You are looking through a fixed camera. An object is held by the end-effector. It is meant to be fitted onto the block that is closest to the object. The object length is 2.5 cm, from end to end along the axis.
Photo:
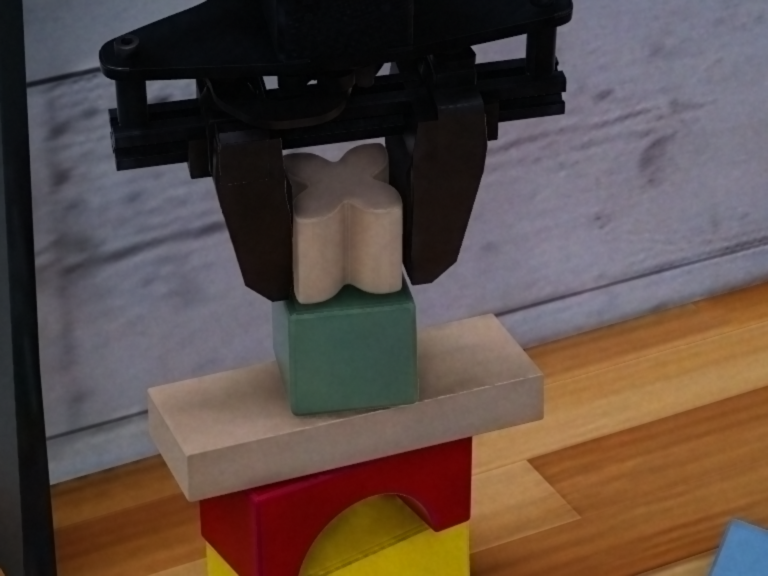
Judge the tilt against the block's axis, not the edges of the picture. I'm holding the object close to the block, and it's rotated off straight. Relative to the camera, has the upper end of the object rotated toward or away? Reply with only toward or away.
toward
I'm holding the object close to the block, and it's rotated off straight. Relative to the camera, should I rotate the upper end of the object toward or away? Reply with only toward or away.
away
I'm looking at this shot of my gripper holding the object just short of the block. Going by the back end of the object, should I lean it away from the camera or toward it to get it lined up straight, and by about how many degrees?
Away from the camera, 10°
